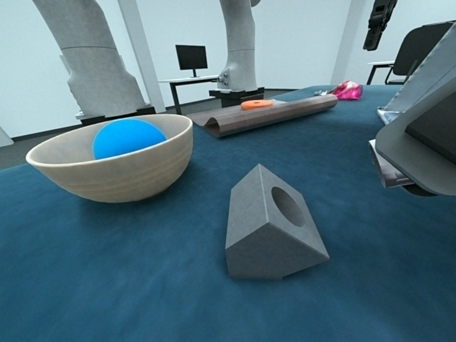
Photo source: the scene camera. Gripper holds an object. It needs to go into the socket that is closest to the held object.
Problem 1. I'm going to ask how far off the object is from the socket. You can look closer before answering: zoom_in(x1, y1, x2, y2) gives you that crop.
zoom_in(200, 90, 450, 340)
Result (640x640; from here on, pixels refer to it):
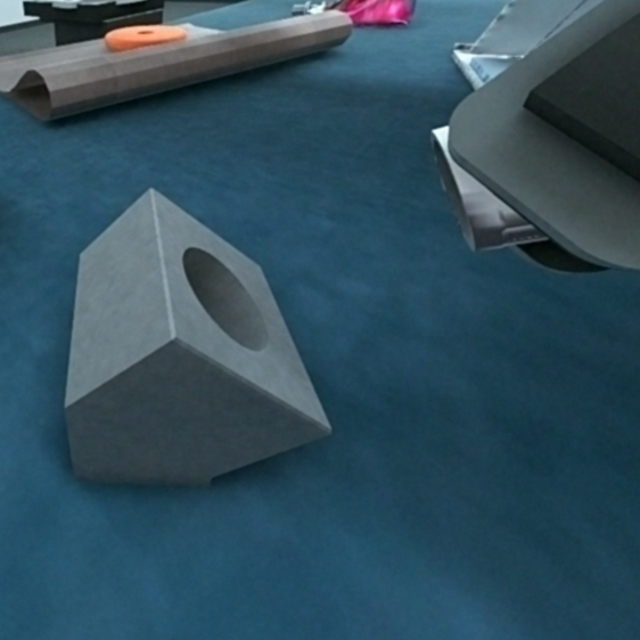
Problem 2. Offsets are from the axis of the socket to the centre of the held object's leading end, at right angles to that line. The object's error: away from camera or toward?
Toward the camera.
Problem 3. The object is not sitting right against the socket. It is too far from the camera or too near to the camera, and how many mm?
Too near to the camera, by 1 mm.
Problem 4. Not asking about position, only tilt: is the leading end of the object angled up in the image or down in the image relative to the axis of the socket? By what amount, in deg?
Up, 25°
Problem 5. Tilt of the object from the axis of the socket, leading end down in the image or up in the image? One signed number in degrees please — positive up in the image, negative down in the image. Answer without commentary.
25
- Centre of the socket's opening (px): x=225, y=295
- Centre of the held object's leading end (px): x=451, y=189
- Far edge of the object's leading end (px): x=445, y=191
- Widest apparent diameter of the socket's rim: 127 px
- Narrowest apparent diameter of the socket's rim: 45 px
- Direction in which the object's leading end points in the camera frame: [-0.74, 0.25, 0.62]
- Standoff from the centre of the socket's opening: 36 mm
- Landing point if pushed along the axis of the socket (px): x=239, y=317
